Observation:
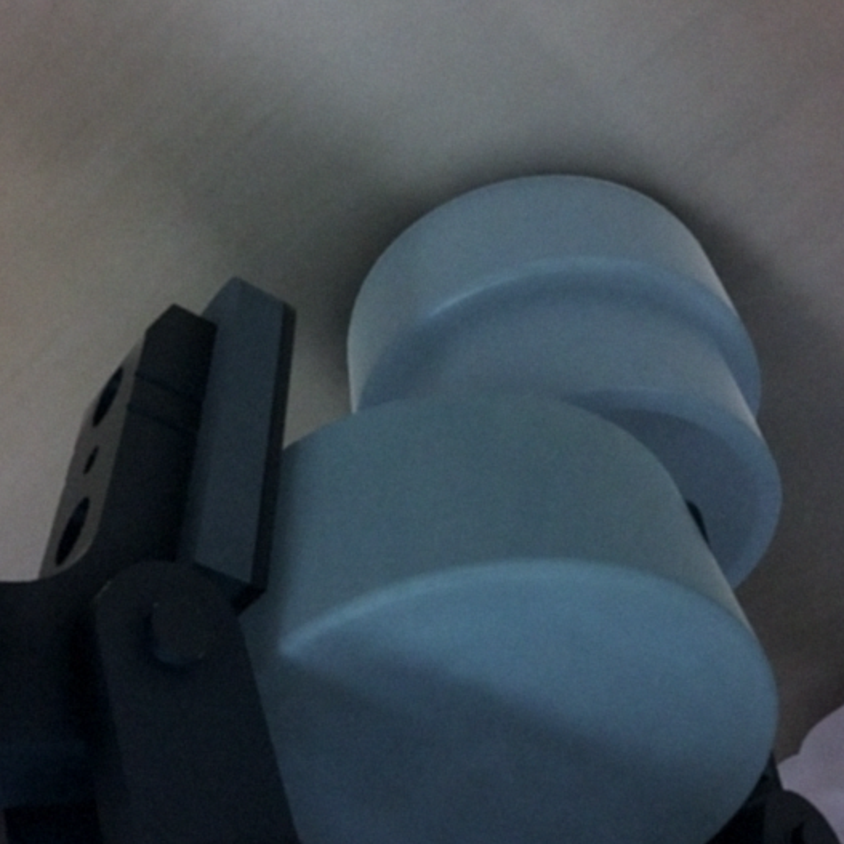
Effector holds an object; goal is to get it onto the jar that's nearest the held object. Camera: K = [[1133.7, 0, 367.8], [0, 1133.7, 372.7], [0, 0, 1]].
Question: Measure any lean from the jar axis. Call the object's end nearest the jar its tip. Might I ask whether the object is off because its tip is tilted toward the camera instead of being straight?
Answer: No

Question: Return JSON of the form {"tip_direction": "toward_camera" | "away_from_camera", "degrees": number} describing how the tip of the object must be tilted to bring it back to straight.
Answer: {"tip_direction": "toward_camera", "degrees": 3}

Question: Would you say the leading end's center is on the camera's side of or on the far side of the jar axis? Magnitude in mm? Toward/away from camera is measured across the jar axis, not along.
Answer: Camera's side, 6.7 mm

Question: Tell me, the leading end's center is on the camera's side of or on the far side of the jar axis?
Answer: Camera's side

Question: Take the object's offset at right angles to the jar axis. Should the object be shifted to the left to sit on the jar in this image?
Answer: No

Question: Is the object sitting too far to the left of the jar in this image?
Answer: Yes

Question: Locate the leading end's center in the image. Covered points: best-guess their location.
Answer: [441, 596]

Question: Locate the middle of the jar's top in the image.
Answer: [589, 537]

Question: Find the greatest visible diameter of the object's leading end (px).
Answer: 511 px

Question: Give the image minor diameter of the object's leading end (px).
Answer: 356 px

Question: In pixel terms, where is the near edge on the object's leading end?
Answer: [385, 401]

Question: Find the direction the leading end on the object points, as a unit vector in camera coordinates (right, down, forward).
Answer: [-0.12, -0.57, 0.81]

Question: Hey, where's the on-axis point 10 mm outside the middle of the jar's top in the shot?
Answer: [609, 605]

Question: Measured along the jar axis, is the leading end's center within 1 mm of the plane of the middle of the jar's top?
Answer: No

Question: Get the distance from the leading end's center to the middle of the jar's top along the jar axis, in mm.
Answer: 9.8 mm

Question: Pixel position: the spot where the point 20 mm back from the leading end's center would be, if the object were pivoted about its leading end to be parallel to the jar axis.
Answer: [466, 766]

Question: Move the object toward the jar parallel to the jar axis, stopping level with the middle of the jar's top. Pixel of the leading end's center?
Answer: [431, 527]
